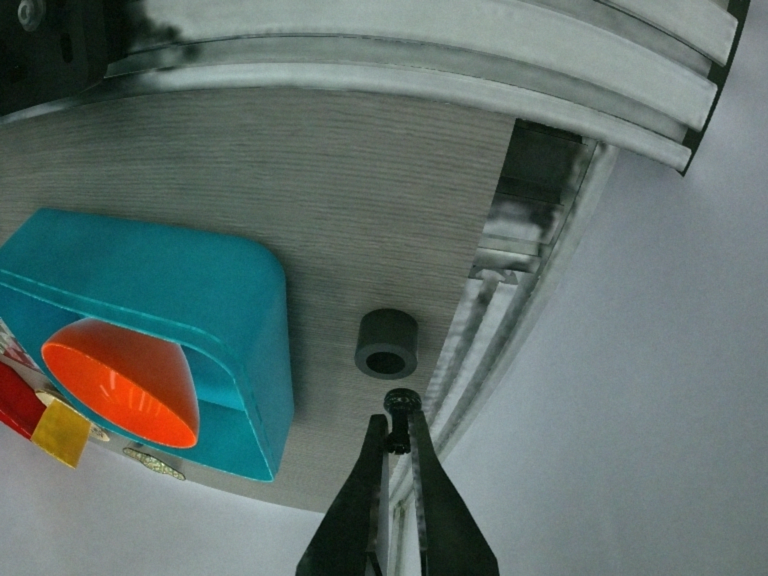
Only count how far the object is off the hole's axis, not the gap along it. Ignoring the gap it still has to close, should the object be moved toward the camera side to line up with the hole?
Yes
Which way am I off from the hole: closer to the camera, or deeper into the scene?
Deeper into the scene.
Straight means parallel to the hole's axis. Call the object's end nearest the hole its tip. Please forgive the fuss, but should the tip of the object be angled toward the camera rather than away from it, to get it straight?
Yes
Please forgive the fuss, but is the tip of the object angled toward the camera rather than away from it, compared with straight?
No
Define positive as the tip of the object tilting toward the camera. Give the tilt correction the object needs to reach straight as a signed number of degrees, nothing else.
6
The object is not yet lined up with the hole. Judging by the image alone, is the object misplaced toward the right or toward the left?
Toward the right
